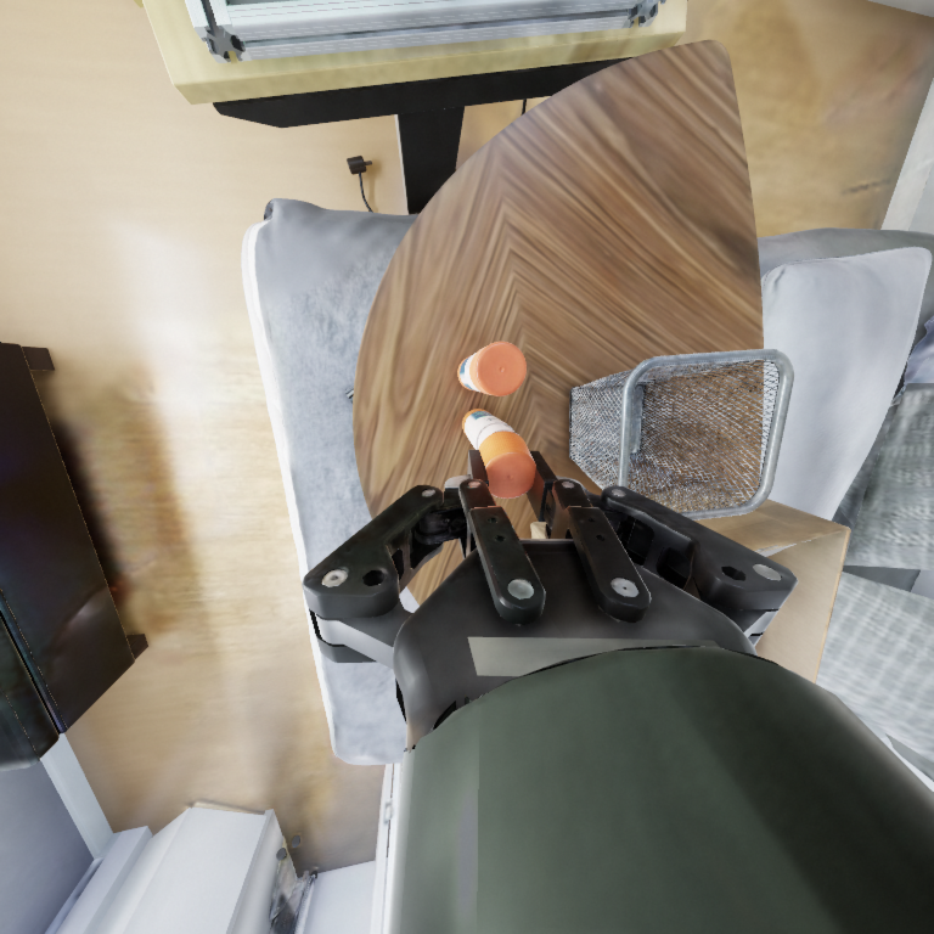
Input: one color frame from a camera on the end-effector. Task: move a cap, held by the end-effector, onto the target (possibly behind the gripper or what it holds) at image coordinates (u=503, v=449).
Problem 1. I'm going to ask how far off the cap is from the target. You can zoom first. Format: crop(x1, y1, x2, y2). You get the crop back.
crop(430, 390, 560, 520)
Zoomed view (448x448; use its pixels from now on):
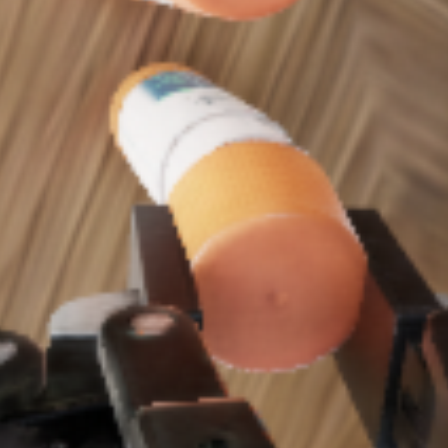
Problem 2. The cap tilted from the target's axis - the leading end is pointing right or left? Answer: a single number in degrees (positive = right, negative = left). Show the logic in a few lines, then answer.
Leading end at (249, 219)
20 mm back along its center line: (271, 282)
If it were straight, that would be at (281, 251)
The difference has a component of 8.1 px left
At about 6.85 px/mm, that's 8.1 / 6.85 = 1.2 mm
Its tail end leans asin(1.2 / 20) = 3° that way, so its leading end points right
So: 3
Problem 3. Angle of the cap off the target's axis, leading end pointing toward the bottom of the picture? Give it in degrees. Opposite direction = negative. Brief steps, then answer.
Leading end at (249, 219)
20 mm back along its center line: (271, 282)
If it were straight, that would be at (281, 251)
The difference has a component of 31.6 px toward the bottom of the picture
At about 6.68 px/mm, that's 31.6 / 6.68 = 4.7 mm
Its tail end leans asin(4.7 / 20) = 14° that way, so its leading end points toward the top of the picture
So: -14
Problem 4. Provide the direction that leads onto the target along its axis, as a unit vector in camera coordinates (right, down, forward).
[-0.12, -0.27, 0.95]
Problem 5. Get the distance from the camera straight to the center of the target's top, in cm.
17.7 cm
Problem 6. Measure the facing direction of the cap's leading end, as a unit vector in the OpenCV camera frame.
[-0.06, -0.49, 0.87]
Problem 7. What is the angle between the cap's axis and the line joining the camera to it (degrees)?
29
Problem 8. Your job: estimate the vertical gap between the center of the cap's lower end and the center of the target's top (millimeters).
5.7
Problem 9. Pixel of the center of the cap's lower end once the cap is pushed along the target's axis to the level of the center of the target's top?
(241, 210)
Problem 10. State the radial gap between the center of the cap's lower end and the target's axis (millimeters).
2.4
